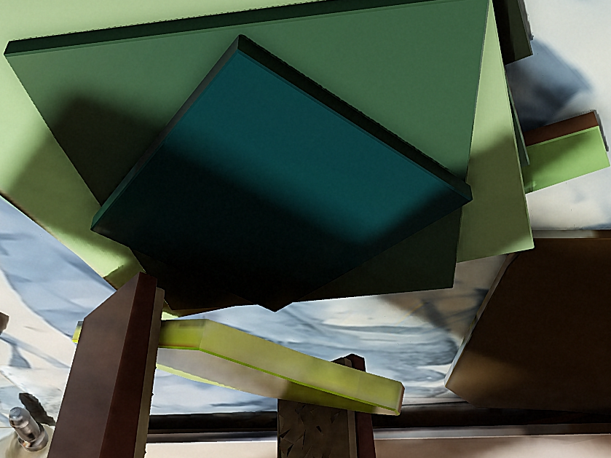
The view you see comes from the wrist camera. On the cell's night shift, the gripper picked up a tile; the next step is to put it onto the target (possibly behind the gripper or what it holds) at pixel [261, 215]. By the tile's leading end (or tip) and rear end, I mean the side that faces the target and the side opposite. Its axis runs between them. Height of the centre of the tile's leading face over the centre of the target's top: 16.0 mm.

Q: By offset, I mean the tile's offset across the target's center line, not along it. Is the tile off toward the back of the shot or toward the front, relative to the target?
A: Toward the back

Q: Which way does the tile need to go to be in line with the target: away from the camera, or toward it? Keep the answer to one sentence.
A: It needs to go toward the camera.

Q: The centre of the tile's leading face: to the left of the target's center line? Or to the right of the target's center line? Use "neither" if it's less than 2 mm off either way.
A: left

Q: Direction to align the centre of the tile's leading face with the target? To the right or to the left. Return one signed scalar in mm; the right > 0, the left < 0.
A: 4.1

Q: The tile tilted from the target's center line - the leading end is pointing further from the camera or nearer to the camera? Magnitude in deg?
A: 17.8° nearer

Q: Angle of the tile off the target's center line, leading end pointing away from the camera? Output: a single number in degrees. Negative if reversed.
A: -17.8

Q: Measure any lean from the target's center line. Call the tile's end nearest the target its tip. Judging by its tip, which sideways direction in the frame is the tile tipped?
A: Right

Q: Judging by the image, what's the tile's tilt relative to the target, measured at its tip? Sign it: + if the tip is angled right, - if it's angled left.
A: 10.9°
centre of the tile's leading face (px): (230, 352)
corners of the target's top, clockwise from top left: (238, 49), (477, 201), (276, 314), (72, 228)
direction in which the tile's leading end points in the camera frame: [0.26, -0.93, 0.28]
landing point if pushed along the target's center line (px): (236, 285)
